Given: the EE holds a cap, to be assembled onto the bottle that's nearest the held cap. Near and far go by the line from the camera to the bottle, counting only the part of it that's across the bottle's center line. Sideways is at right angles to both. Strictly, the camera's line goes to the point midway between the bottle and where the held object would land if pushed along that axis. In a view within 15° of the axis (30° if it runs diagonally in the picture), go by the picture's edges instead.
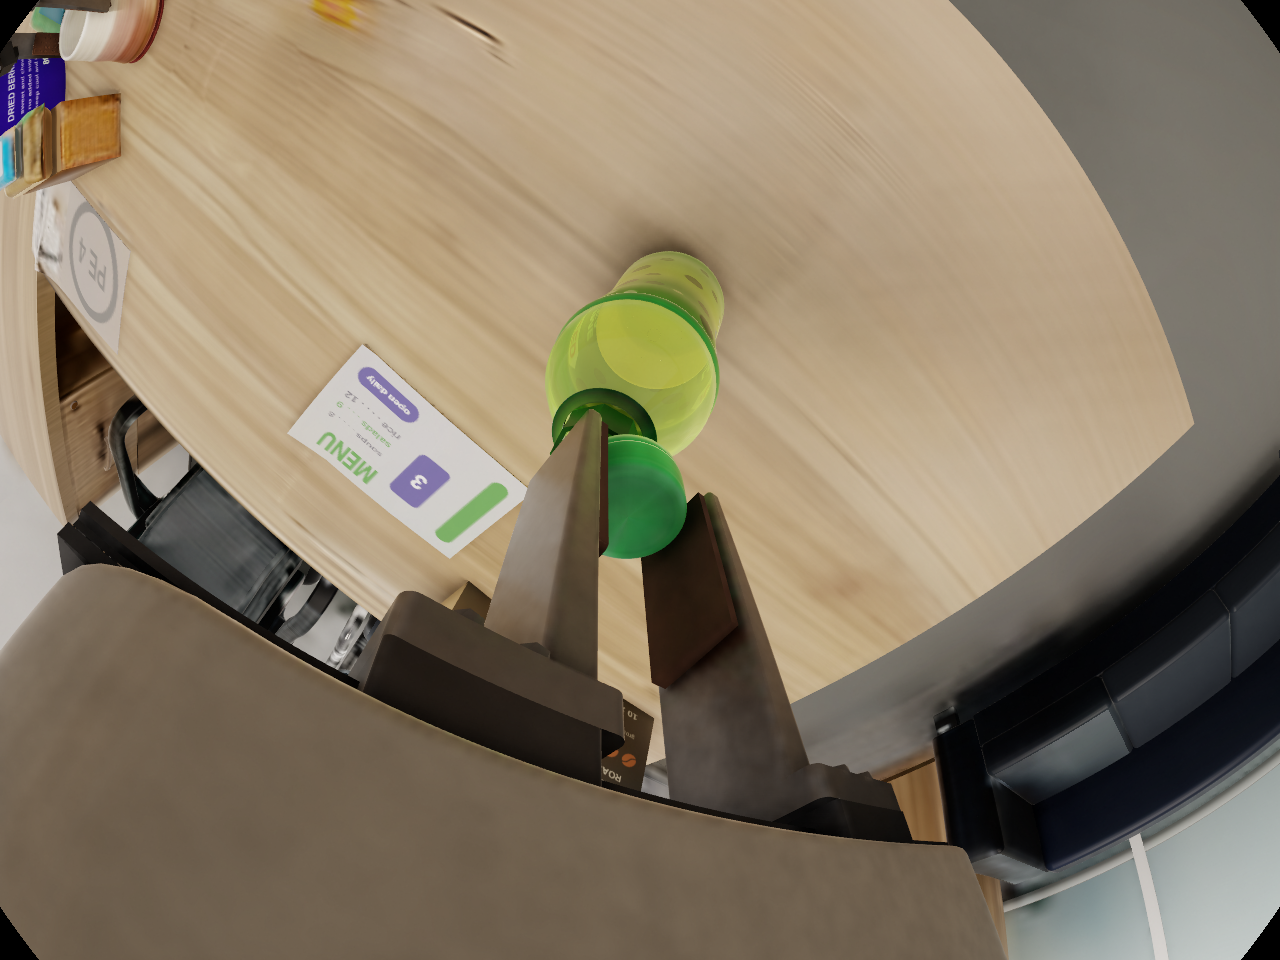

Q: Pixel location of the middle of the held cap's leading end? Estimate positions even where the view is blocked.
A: (625,482)

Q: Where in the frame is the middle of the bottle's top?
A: (592,460)

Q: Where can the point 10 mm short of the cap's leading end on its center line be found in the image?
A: (627,504)

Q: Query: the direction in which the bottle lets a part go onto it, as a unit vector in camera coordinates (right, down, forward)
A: [0.16, -0.53, 0.83]

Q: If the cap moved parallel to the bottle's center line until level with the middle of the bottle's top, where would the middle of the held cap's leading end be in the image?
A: (629,471)

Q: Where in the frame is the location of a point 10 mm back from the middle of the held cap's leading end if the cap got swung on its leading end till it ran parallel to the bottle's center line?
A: (618,504)

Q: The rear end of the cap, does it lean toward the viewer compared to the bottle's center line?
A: yes

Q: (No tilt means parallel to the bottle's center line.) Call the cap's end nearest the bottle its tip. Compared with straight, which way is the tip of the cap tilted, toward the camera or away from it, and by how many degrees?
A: Away from the camera, 5°

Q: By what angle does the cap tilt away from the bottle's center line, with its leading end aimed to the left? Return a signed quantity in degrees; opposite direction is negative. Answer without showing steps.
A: +12

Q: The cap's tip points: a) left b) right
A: a
